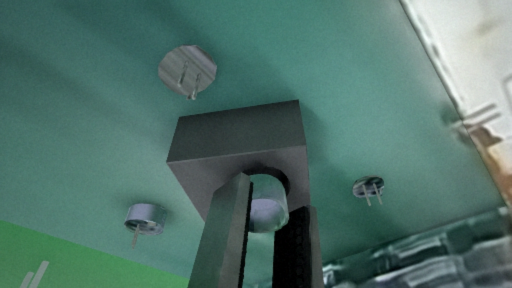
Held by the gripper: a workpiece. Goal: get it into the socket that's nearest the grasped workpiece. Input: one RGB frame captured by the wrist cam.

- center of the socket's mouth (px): [263, 186]
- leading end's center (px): [260, 192]
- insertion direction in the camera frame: [0.00, -0.72, 0.69]
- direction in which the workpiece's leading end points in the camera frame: [-0.04, -0.66, 0.75]
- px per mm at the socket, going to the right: 2.1
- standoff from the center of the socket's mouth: 4.1 mm
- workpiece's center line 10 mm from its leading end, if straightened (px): [260, 211]
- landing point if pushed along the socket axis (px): [260, 185]
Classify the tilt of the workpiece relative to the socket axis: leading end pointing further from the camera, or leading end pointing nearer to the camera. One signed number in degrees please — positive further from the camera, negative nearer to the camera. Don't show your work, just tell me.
5
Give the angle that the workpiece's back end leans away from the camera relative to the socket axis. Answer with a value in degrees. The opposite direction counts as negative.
-5
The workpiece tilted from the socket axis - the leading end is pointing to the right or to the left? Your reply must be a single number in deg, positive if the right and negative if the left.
-2
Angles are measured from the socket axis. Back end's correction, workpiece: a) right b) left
b
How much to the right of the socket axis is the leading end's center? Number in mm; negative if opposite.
-1.5
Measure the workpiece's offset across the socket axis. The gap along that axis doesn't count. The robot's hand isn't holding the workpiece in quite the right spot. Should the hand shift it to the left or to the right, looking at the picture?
It should shift it to the right.
